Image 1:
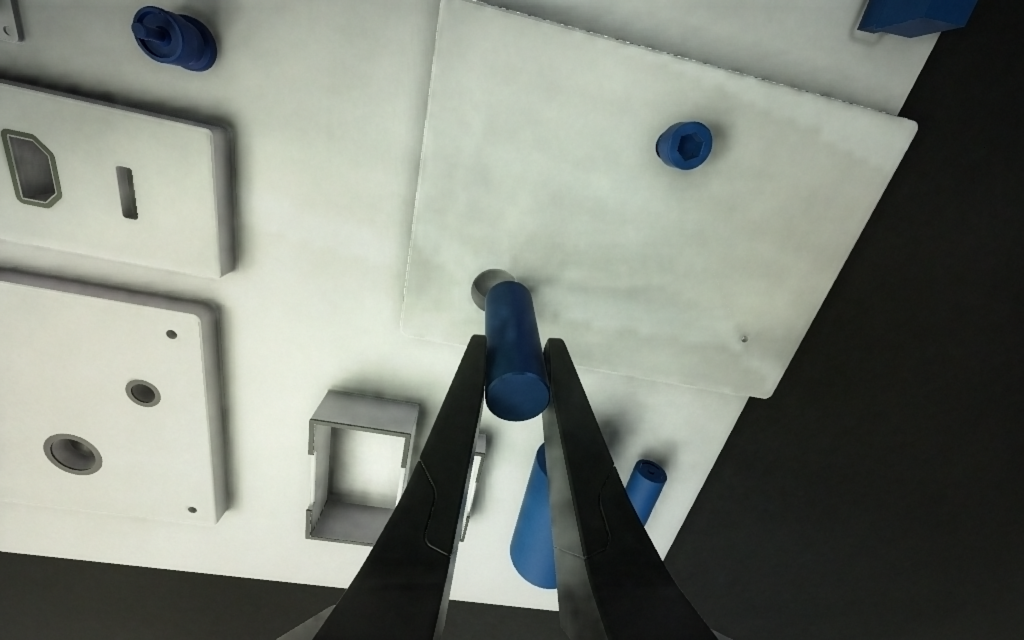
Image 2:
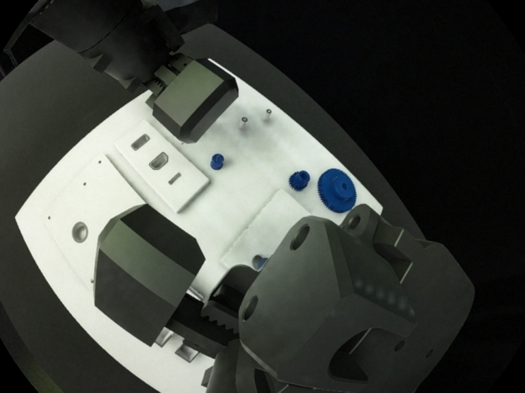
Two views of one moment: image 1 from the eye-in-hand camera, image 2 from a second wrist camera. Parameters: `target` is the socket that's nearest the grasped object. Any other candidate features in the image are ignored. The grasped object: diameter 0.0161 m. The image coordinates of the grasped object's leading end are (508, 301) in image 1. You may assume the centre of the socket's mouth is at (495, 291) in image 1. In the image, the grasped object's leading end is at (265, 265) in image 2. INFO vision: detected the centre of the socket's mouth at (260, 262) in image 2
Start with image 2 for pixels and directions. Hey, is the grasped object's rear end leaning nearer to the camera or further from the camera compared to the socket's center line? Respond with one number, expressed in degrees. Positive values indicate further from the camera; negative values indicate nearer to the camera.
-2
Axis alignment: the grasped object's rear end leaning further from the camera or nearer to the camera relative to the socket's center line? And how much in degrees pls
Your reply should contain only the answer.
Nearer, 2°
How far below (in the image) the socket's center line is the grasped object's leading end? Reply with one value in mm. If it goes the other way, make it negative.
3.2
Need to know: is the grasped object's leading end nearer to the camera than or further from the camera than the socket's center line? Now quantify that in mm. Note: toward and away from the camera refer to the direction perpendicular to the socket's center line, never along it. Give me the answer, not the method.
Further, 3.5 mm
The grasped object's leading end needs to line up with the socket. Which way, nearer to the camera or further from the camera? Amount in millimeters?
Nearer, 3.5 mm
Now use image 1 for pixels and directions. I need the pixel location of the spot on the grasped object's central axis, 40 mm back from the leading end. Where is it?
(515, 375)
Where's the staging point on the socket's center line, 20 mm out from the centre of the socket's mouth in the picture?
(495, 314)
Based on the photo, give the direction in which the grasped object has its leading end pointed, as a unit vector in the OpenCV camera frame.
[-0.05, -0.52, 0.85]
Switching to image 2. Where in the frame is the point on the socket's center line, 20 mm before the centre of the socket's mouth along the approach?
(266, 262)
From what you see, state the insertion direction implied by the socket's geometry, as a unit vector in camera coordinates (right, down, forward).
[-0.31, 0.31, 0.90]
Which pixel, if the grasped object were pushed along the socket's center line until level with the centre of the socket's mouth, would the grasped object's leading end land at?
(263, 265)
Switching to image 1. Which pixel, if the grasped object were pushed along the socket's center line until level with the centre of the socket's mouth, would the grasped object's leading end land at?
(508, 295)
